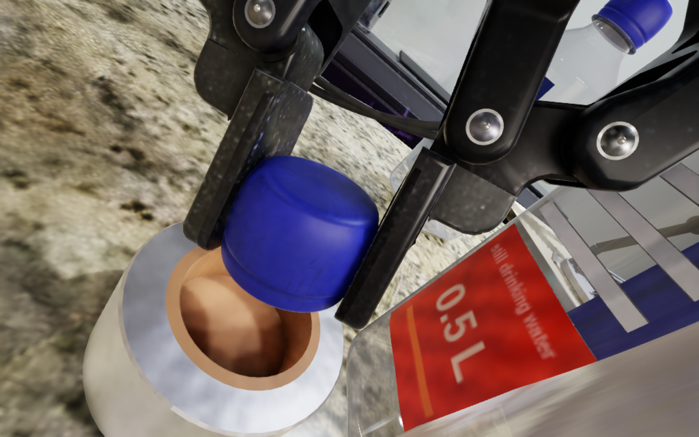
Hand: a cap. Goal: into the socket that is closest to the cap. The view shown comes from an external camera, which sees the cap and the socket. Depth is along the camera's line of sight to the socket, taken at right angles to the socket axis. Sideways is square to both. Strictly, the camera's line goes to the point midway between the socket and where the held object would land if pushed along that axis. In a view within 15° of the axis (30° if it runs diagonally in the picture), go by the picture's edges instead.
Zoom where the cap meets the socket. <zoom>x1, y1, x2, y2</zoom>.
<zoom>90, 117, 410, 437</zoom>
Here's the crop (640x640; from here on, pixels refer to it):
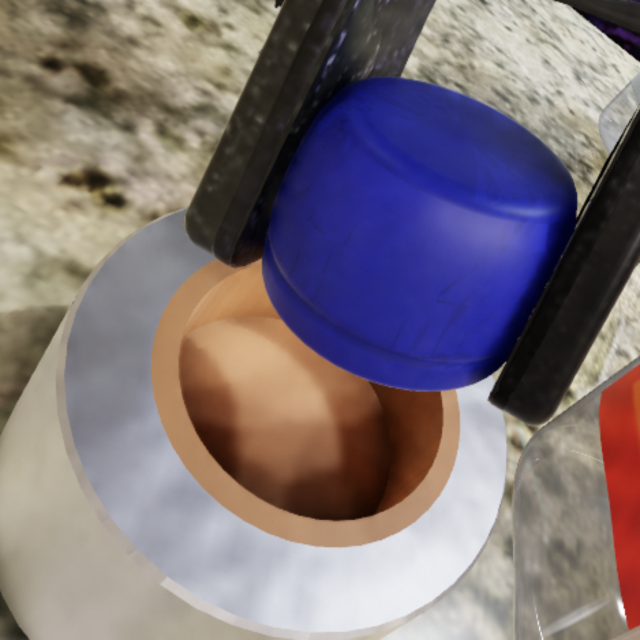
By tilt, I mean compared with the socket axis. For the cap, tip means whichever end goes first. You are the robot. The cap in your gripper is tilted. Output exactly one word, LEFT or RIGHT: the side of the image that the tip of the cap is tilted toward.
RIGHT
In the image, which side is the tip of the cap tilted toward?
Right
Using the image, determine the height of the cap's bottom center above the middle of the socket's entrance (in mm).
14.8
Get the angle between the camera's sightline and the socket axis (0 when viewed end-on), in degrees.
41
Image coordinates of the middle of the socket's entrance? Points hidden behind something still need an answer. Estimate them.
[325, 377]
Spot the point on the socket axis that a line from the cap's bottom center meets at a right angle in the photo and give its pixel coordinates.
[388, 311]
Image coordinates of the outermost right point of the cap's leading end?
[502, 366]
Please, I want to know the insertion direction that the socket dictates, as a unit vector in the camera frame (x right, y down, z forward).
[-0.61, 0.62, 0.49]
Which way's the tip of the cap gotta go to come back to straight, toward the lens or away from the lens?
Away
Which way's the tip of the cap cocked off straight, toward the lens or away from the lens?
Toward
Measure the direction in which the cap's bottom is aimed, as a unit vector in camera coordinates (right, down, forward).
[-0.42, 0.80, 0.42]
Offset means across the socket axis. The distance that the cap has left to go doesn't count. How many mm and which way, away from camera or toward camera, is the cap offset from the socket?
1.9 mm away from the camera.
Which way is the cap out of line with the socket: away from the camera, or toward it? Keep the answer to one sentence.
It is out of line away from the camera.
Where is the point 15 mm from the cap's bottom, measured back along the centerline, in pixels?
[440, 195]
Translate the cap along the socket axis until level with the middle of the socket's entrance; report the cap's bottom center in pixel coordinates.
[329, 364]
